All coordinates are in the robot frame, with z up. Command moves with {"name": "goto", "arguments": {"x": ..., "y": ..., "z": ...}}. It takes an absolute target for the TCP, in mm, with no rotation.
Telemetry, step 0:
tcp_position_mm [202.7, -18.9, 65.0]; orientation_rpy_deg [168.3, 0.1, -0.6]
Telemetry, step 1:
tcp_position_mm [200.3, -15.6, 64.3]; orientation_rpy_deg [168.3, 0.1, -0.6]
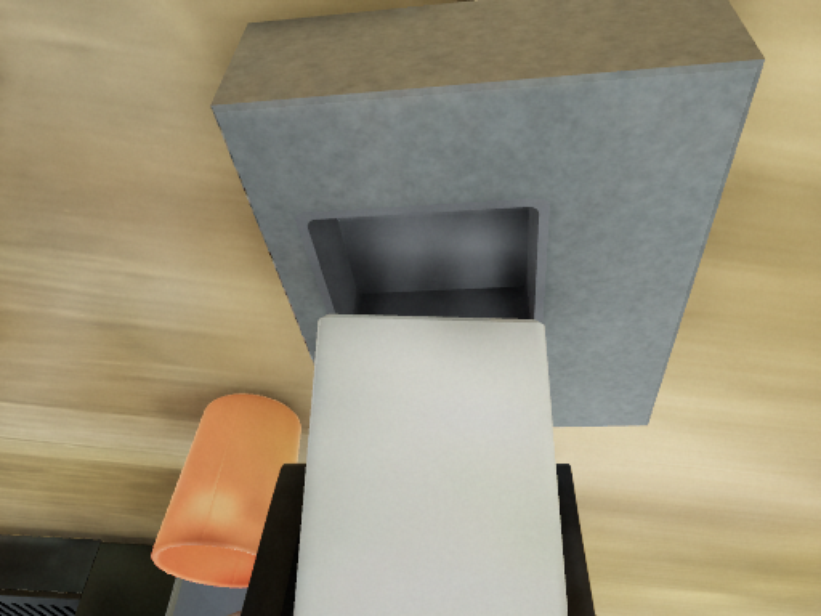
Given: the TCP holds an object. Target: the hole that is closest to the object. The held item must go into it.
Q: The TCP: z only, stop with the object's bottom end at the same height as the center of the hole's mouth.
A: {"name": "goto", "arguments": {"x": 200.3, "y": -15.6, "z": 47.5}}
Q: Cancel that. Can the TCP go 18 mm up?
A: {"name": "goto", "arguments": {"x": 200.3, "y": -15.6, "z": 82.3}}
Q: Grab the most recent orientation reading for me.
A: [168.3, 0.1, -0.6]
